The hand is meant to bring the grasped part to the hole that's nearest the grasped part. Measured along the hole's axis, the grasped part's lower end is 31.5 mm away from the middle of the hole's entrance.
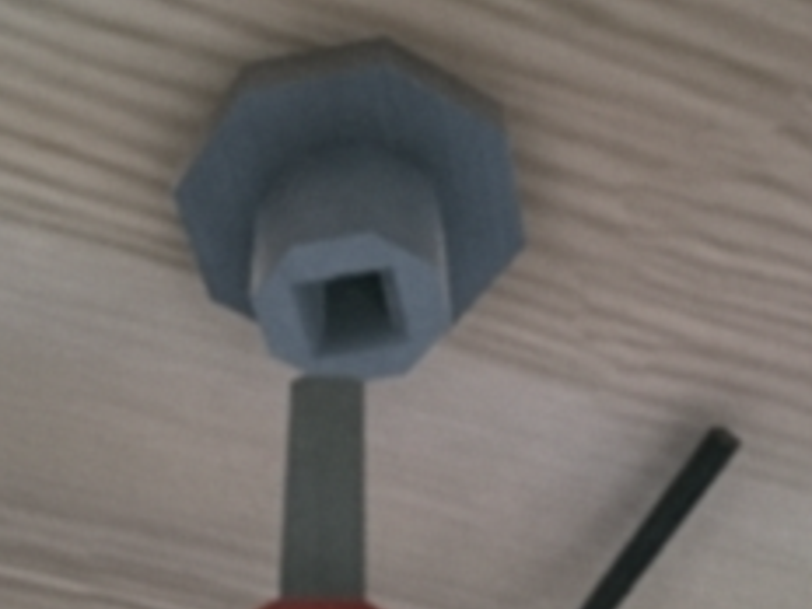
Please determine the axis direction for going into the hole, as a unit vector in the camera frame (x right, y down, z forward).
[0.02, -0.63, 0.77]
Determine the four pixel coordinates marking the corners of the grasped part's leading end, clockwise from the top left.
[292, 369], [362, 369], [362, 420], [294, 420]
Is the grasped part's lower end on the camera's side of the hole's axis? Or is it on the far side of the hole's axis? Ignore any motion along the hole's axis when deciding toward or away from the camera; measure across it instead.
camera's side
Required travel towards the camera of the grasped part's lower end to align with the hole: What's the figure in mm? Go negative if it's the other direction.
-14.9
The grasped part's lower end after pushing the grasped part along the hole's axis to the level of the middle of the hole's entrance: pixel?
[331, 217]
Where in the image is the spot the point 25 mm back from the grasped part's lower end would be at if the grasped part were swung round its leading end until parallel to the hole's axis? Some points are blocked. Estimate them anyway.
[324, 584]
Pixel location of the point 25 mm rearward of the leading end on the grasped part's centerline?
[323, 582]
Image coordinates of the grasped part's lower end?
[327, 395]
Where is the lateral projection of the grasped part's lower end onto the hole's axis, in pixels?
[350, 495]
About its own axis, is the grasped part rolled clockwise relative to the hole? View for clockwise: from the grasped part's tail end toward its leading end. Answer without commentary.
yes
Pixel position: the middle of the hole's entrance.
[351, 313]
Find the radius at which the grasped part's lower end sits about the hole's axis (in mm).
15.2 mm
